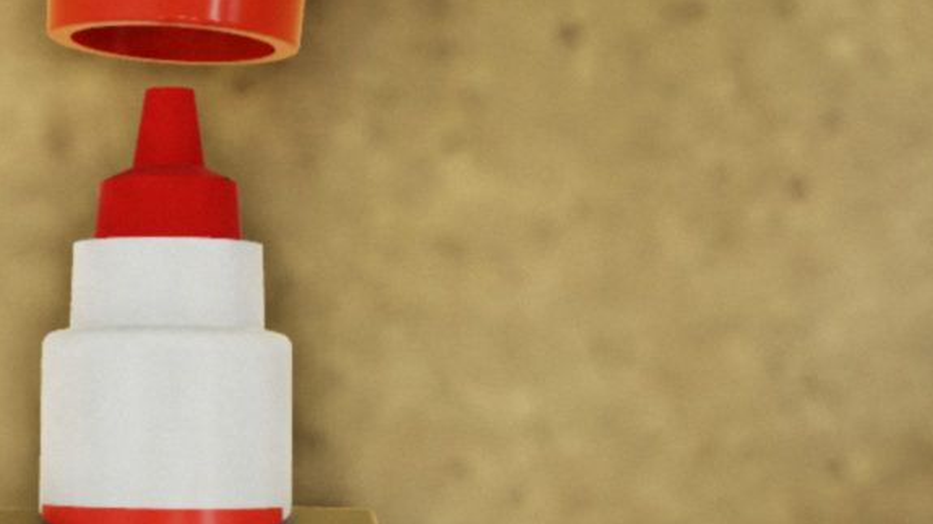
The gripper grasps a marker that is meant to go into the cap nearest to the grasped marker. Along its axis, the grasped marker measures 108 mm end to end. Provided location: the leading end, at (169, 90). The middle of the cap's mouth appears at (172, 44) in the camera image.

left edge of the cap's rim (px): (69, 37)
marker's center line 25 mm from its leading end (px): (165, 474)
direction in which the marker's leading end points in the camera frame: [0.01, -1.00, -0.05]
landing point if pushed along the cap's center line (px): (172, 45)
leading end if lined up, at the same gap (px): (169, 89)
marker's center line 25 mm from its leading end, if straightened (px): (144, 473)
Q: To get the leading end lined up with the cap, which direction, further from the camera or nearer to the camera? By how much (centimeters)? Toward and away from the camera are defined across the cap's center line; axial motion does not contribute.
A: nearer, 0.05 cm
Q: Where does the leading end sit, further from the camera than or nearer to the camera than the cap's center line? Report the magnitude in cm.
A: further, 0.05 cm
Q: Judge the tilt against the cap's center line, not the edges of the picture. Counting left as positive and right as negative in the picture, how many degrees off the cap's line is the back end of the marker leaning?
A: -3°
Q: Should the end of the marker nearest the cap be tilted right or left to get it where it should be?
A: right
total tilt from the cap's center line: 3°
